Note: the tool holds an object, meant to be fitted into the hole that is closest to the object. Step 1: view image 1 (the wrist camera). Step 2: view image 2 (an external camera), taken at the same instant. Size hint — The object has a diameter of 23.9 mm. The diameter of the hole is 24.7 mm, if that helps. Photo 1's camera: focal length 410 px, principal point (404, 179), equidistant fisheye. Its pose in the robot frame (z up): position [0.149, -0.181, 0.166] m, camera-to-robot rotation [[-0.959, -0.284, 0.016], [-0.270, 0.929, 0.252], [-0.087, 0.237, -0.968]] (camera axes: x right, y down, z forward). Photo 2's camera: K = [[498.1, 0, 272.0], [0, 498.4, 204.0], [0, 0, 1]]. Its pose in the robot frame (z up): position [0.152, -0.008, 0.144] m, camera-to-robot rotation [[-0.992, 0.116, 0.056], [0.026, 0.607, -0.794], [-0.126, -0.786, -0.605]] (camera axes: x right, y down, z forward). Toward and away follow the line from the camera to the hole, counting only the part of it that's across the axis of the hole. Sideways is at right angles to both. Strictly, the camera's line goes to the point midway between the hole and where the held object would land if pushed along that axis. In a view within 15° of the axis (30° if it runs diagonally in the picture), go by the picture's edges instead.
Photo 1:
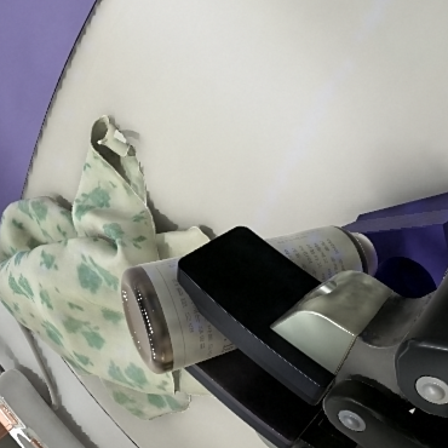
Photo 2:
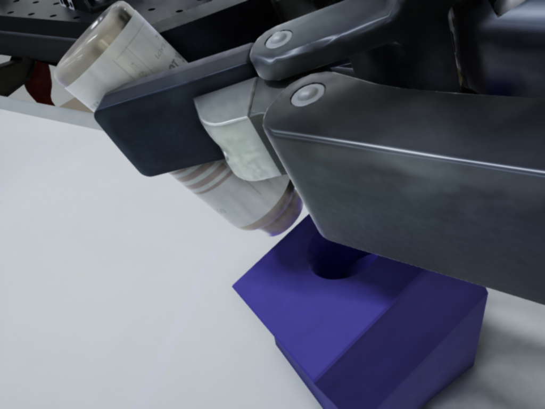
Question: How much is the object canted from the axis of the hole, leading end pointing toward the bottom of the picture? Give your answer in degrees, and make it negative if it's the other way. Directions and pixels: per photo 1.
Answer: 8.1
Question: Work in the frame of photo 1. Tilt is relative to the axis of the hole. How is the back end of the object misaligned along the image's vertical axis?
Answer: Tilted up
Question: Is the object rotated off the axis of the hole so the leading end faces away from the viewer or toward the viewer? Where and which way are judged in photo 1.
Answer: toward
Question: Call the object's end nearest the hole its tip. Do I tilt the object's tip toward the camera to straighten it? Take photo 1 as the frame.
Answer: No.
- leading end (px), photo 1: (358, 257)
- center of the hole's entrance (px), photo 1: (403, 291)
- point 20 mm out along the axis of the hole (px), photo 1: (372, 316)
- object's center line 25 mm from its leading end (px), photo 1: (295, 277)
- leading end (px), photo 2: (281, 213)
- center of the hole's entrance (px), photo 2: (345, 243)
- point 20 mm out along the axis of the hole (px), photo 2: (313, 196)
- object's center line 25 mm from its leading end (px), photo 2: (223, 161)
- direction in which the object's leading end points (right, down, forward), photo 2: [0.64, 0.58, 0.51]
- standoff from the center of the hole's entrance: 11.0 mm
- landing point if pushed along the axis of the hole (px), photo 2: (299, 237)
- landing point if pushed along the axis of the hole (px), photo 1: (376, 247)
